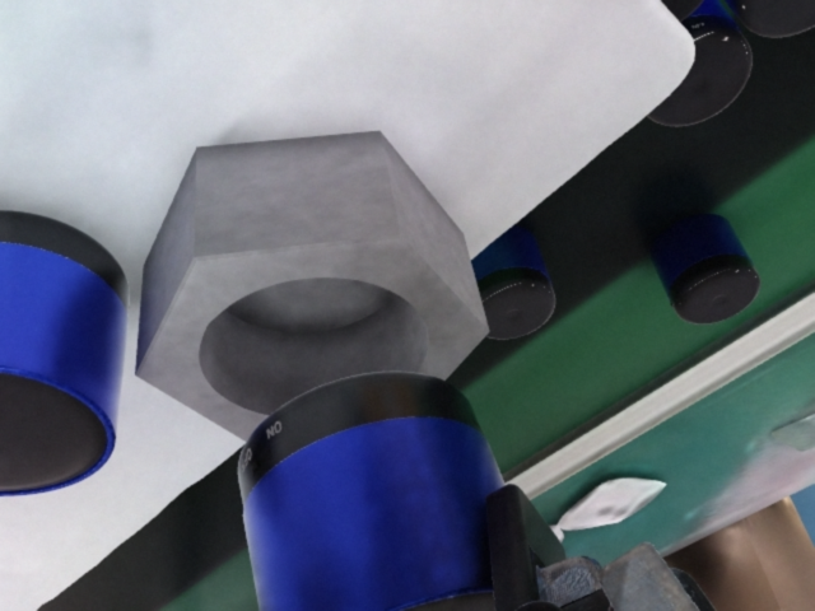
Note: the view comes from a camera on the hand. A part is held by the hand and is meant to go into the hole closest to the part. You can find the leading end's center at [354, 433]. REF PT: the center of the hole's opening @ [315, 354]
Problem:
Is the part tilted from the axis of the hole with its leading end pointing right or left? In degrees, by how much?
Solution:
Left, 8°

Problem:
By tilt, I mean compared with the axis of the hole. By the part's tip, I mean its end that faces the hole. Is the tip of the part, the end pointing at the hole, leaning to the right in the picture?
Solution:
No

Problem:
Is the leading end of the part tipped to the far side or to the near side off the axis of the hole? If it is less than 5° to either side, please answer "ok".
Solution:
ok

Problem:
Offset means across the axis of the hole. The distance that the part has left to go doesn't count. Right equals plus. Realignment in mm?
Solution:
-7.6 mm

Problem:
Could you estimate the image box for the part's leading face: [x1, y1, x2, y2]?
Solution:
[244, 365, 458, 490]

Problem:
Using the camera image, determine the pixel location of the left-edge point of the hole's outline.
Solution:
[199, 367]

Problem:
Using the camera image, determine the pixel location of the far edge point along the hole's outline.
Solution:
[323, 417]

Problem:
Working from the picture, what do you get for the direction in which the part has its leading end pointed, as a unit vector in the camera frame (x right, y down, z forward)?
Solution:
[-0.28, -0.75, 0.60]

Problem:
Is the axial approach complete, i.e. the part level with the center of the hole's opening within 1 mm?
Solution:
No

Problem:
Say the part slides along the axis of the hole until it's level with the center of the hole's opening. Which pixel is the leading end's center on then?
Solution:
[344, 350]
